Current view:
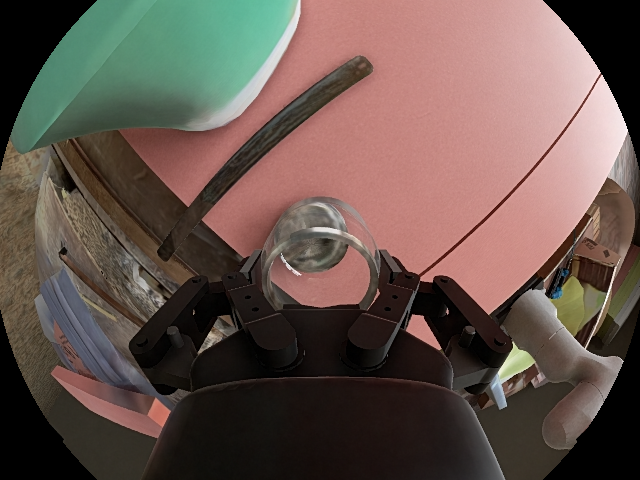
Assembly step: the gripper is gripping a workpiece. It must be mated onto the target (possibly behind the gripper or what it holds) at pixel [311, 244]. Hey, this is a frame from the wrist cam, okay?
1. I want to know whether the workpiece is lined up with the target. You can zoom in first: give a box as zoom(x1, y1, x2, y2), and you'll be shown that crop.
zoom(240, 160, 400, 320)
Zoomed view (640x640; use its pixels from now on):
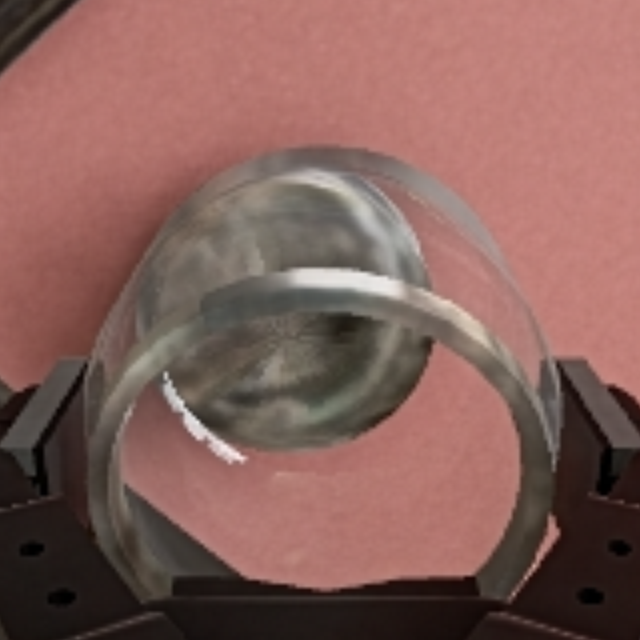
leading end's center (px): (324, 329)
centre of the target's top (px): (284, 337)
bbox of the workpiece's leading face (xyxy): [148, 154, 501, 480]
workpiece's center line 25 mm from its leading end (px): (322, 386)
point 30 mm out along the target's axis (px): (280, 407)
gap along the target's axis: 20 mm
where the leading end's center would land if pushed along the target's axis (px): (322, 289)

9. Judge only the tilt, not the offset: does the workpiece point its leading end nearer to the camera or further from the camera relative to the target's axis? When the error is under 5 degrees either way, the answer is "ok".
ok

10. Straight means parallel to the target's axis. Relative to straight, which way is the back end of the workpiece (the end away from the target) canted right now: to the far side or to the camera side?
Camera side

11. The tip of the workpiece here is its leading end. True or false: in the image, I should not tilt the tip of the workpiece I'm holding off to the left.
False

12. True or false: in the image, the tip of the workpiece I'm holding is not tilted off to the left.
True

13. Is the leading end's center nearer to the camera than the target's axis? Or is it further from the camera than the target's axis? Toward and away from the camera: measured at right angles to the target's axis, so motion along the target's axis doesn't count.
nearer
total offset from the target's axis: 15 mm
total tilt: 3 degrees
